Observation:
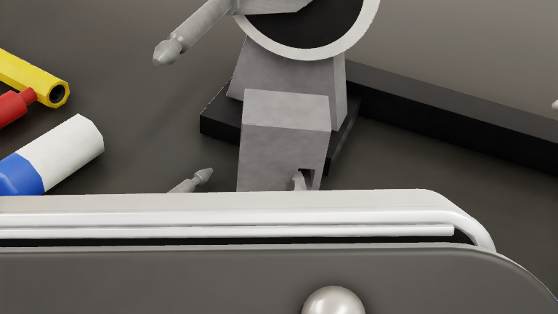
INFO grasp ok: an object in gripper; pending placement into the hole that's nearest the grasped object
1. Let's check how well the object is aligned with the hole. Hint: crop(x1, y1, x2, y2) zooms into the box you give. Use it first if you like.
crop(250, 110, 350, 210)
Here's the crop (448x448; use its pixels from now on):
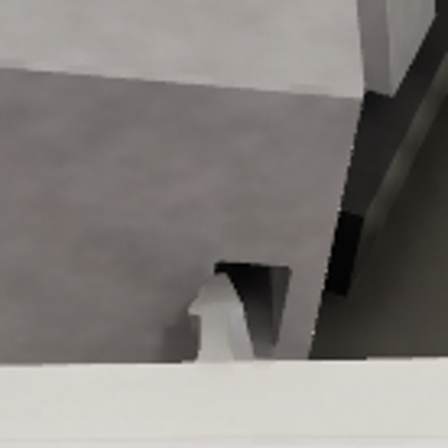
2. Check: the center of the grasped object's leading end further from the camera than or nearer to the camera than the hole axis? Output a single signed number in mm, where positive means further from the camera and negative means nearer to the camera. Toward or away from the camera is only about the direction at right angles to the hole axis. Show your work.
Leading end at (223, 298), hole at (245, 310)
Gap along the axis ≈ 0.6 mm
Pushed straight in, it lands at (223, 294)
Its miss has a component of 16.7 px nearer to the camera
Scale that way ≈ 7.52 px/mm
Offset = 16.7 / 7.52 = 2.2 mm
=> -2.2
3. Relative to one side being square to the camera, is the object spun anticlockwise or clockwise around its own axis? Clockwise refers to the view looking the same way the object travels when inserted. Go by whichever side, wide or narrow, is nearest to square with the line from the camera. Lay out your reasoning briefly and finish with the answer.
Across its leading end, its midline runs from (210, 300) to (236, 296)
Square to the camera, that would run from (209, 298) to (237, 298)
So it's rolled about 10° anticlockwise
=> anticlockwise
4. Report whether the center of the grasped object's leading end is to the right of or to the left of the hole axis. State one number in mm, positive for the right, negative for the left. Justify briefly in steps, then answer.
Leading end at (223, 298), hole at (245, 310)
Gap along the axis ≈ 0.6 mm
Pushed straight in, it lands at (223, 294)
Its miss has a component of 21.9 px to the left
Scale that way ≈ 10.38 px/mm
Offset = 21.9 / 10.38 = 2.1 mm
=> -2.1
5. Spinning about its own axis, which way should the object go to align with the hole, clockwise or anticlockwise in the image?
It should go clockwise.
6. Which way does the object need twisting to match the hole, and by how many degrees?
Clockwise, 17°
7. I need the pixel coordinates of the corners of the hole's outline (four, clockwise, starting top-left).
(216, 260), (292, 266), (274, 358), (200, 352)
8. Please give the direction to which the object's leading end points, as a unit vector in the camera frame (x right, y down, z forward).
[0.02, -0.65, 0.76]
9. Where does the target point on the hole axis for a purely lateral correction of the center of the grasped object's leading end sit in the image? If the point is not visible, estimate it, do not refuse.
(245, 314)
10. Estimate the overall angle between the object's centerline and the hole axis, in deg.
1
